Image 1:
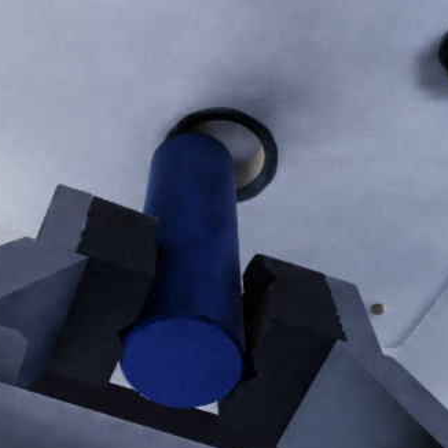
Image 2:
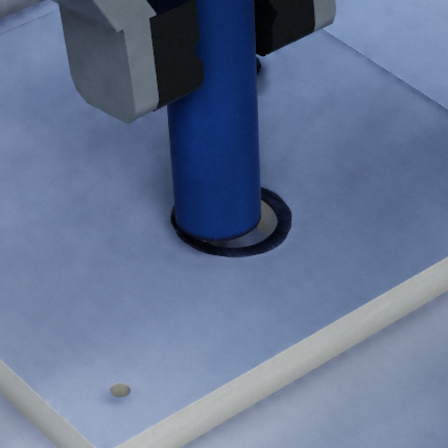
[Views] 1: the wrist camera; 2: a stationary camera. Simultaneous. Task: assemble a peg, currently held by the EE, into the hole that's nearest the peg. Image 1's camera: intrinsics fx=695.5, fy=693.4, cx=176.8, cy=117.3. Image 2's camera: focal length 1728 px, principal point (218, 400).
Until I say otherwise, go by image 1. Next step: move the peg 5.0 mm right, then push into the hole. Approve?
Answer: No. Tilt the peg's tail end 5 deg away from the camera, pivoting on its leading end. Then make that move, and guide it straight in.
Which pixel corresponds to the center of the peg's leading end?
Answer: (192, 168)
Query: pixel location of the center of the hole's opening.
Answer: (219, 158)
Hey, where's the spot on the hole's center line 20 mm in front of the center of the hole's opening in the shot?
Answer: (218, 225)
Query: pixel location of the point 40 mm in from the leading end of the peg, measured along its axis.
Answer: (184, 314)
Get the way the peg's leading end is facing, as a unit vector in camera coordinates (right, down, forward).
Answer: [0.04, -0.43, 0.90]
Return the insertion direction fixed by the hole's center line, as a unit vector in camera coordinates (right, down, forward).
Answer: [0.06, -0.50, 0.86]
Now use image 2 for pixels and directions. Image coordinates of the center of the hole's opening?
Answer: (231, 218)
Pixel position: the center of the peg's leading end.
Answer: (218, 217)
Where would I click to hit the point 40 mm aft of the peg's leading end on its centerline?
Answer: (207, 22)
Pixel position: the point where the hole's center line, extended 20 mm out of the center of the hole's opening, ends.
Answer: (234, 129)
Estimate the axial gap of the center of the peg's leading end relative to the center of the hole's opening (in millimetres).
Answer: 3.5 mm
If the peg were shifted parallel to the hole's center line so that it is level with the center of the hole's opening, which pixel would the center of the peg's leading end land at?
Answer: (218, 233)
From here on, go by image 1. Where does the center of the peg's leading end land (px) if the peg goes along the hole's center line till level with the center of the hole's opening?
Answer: (193, 157)
